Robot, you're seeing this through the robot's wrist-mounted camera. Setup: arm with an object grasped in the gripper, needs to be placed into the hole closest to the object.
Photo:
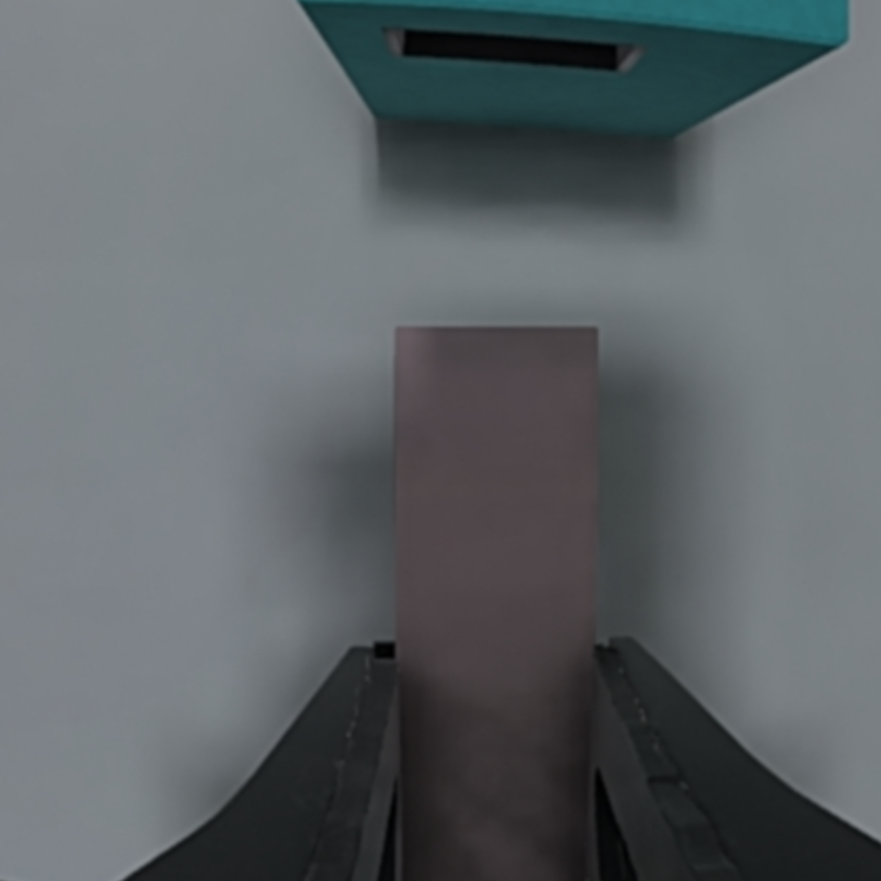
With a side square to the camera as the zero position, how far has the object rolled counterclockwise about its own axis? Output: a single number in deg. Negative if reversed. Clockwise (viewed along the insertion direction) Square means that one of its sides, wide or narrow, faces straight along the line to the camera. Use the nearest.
-1
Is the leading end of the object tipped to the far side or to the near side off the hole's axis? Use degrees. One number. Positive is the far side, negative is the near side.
7
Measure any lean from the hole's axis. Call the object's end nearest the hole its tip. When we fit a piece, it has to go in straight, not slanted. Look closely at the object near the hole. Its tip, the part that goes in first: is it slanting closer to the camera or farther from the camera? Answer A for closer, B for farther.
B
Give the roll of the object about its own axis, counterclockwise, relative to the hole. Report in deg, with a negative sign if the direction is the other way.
1
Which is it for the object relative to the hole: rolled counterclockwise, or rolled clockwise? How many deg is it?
counterclockwise, 1 degree
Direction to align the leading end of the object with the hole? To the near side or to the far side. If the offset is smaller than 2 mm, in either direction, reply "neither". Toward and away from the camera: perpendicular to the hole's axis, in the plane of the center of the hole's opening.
neither
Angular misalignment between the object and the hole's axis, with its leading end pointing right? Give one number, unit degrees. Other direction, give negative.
-4
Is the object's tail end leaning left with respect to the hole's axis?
no
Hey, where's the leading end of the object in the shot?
(495, 328)
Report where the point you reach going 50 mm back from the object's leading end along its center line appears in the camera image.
(493, 799)
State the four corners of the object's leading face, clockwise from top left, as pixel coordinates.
(394, 326), (598, 326), (587, 331), (401, 330)
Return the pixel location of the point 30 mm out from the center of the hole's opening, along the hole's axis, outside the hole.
(493, 348)
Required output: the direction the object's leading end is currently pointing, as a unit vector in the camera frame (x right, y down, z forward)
[0.00, -1.00, 0.07]
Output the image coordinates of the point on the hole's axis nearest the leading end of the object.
(494, 329)
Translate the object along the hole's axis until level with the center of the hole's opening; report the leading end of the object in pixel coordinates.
(513, 51)
